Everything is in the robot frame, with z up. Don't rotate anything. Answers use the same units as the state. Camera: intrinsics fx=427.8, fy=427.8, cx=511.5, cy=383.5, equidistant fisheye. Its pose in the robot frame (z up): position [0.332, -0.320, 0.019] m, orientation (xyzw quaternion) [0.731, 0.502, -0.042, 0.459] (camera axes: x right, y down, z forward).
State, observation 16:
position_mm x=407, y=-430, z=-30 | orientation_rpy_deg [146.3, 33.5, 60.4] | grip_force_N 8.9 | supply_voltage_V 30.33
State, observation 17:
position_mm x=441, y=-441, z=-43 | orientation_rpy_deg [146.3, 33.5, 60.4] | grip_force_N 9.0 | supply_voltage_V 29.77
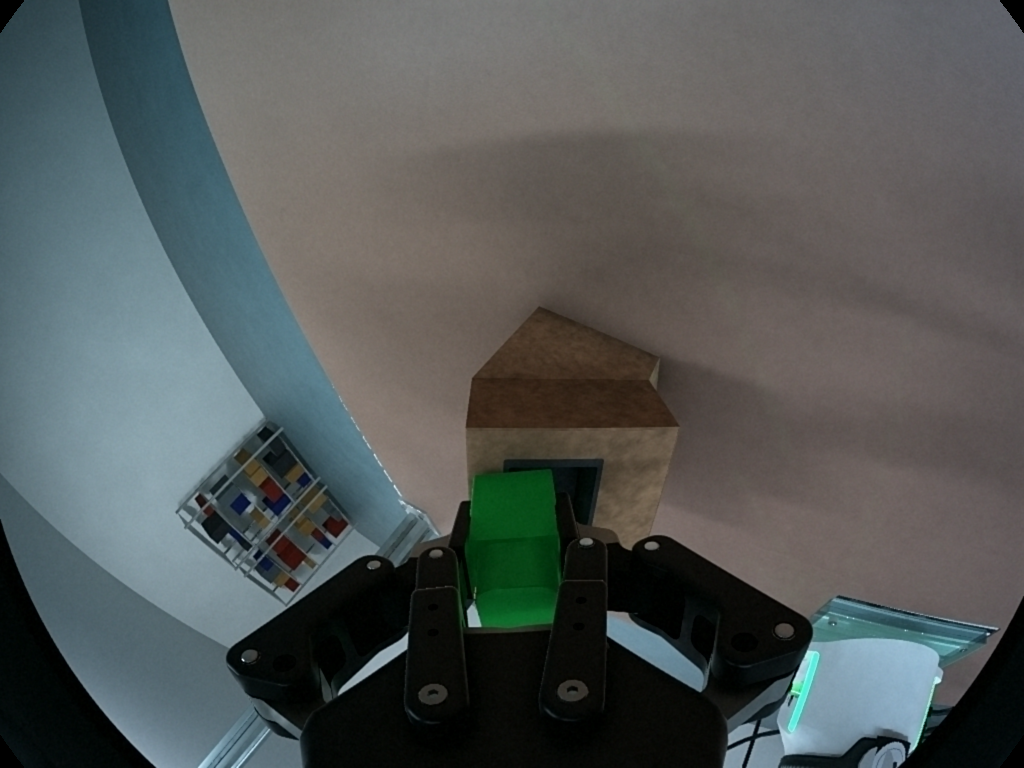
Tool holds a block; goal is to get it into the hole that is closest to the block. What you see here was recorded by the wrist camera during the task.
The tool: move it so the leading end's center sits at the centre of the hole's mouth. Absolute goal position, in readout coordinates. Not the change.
x=449, y=-434, z=-51
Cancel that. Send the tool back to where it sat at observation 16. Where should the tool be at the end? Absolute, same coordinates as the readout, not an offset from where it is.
x=407, y=-430, z=-30
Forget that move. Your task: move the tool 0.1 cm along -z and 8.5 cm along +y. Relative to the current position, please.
x=0, y=85, z=-1
